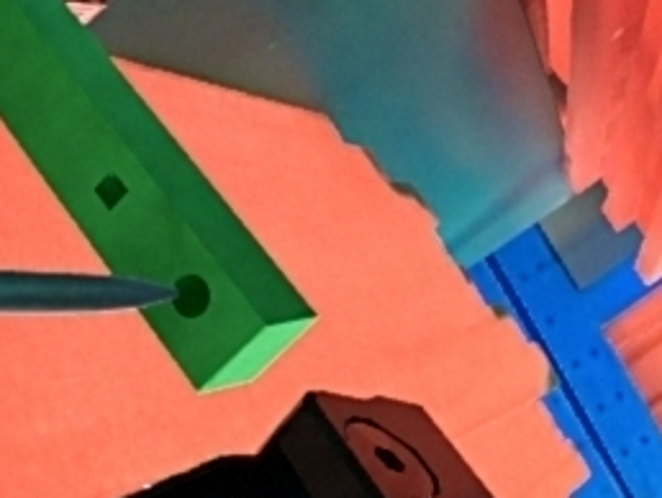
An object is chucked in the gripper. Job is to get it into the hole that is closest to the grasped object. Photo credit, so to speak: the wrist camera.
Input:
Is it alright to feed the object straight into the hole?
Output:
Not yet. Tilt the object's rear end 3° toward the bottom of the picture, pivoting on its leading end. Then guide it straight in.
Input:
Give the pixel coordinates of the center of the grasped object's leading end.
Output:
(174, 293)
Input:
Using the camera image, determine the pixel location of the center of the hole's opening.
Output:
(190, 296)
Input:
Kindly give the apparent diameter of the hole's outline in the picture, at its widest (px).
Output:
44 px
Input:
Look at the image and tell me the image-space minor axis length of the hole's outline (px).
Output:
38 px
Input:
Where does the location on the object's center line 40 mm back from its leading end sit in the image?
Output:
(34, 291)
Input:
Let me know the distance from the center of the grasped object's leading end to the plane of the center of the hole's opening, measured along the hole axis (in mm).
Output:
5.0 mm
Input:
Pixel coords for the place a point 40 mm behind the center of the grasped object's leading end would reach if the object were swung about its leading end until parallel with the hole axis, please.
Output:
(36, 306)
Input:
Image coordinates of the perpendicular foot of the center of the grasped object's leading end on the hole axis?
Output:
(175, 297)
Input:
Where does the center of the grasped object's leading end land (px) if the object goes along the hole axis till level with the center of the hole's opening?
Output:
(189, 291)
